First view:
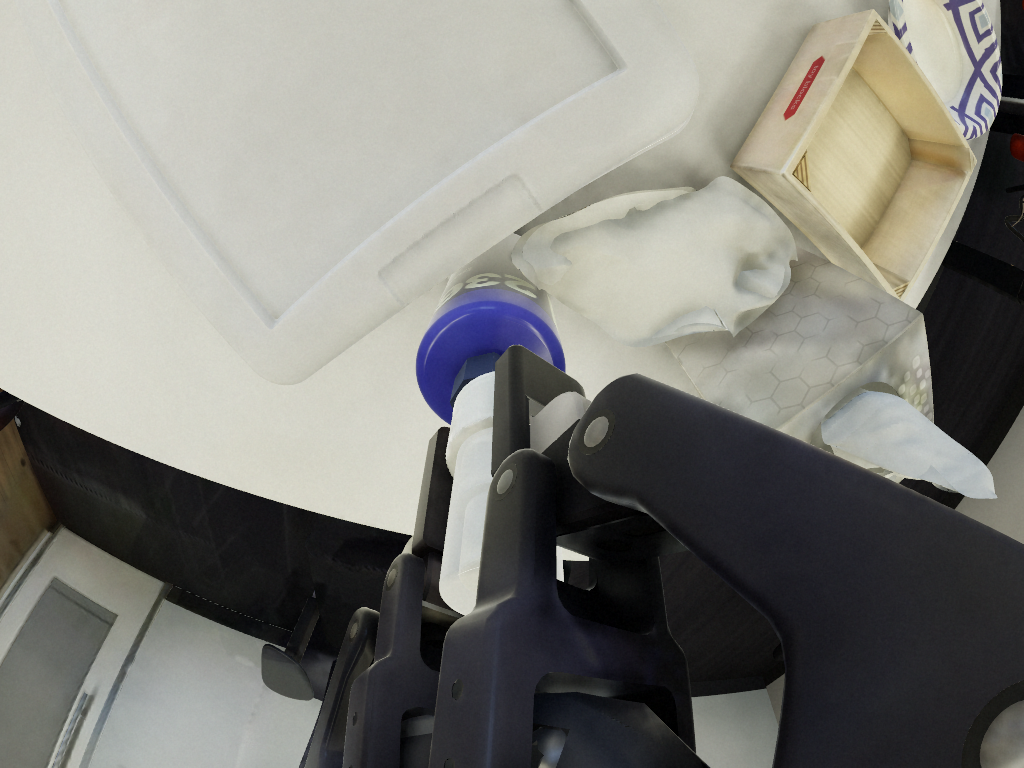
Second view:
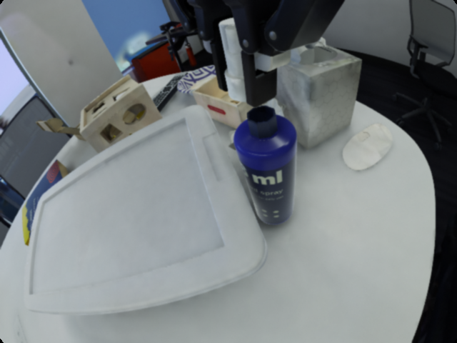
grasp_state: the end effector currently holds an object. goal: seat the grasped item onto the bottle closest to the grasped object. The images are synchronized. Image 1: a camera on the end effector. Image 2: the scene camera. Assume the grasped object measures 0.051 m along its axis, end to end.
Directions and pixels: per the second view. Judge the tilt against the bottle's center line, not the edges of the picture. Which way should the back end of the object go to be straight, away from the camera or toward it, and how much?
Away from the camera, 2 degrees.
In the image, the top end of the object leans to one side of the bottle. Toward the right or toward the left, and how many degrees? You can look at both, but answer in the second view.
Toward the right, 4°
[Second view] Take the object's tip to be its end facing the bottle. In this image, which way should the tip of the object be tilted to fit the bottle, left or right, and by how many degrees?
Right, 4 degrees
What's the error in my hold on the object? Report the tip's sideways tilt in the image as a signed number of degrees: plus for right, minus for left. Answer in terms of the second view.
-4°
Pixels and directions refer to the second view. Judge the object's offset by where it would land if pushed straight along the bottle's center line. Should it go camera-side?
Yes.
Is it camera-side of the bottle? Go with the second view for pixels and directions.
No.
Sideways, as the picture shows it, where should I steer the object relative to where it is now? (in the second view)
Further right
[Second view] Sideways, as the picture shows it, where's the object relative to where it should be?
Too far left
